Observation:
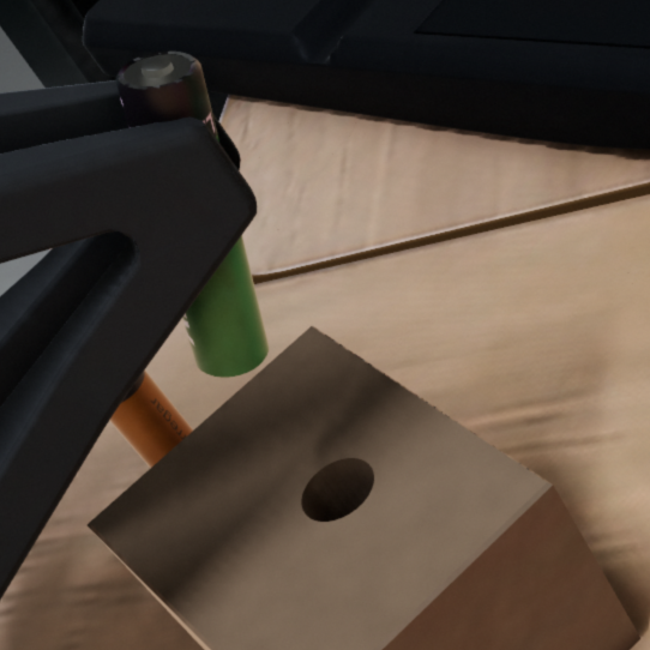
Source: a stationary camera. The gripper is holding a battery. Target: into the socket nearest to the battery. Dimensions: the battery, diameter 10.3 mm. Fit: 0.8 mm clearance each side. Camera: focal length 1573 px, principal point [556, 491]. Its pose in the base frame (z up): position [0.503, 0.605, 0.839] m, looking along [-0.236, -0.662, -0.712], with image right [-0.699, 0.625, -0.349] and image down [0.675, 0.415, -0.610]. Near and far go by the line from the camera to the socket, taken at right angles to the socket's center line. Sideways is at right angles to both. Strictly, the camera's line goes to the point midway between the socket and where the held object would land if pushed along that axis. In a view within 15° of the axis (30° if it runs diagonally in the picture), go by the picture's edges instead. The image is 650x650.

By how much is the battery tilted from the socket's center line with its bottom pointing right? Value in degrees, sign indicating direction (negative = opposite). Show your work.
Bottom at [232, 356]
30 mm back along its center line: [183, 167]
If it were straight, that would be at [113, 195]
The difference has a component of 72.5 px right
At about 8.01 px/mm, that's 72.5 / 8.01 = 9.1 mm
Its upper end leans asin(9.1 / 30) = 18° that way, so its bottom points left
=> -18
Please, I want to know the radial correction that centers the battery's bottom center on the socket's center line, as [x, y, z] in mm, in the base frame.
[0.4, 6.6, 0.0]
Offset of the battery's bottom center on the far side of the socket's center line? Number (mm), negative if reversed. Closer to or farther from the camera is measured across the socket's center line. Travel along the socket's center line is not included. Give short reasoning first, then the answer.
Bottom at [232, 356], socket at [337, 489]
Gap along the axis ≈ 25.3 mm
Pushed straight in, it lands at [316, 469]
Its miss has a component of 28.7 px to the far side
Scale that way ≈ 4.39 px/mm
Offset = 28.7 / 4.39 = 6.5 mm
=> 6.5
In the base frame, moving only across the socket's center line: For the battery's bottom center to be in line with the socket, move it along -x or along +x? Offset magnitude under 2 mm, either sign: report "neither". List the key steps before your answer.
Move right ≈ 0.8 mm, along [-0.98, 0.18, 0.00]
Move to the far side ≈ -6.5 mm, along [-0.18, -0.98, 0.00]
x: 0.8 × -0.98 + -6.5 × -0.18 = 0.4 mm
=> neither
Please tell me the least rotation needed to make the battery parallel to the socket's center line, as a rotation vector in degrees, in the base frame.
[6, 17, 0]
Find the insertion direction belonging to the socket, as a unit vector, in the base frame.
[0.00, 0.00, -1.00]
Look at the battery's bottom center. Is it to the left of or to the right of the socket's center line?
Left
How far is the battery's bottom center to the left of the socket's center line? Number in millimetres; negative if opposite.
0.8
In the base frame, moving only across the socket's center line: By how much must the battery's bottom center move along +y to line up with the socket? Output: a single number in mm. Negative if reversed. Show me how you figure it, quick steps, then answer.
Move right ≈ 0.8 mm, along [-0.98, 0.18, 0.00]
Move to the far side ≈ -6.5 mm, along [-0.18, -0.98, 0.00]
y: 0.8 × 0.18 + -6.5 × -0.98 = 6.5 mm
=> 6.5
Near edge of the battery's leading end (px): [246, 375]
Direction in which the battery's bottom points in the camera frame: [0.07, 0.73, 0.68]
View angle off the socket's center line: 49°
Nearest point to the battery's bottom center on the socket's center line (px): [254, 375]
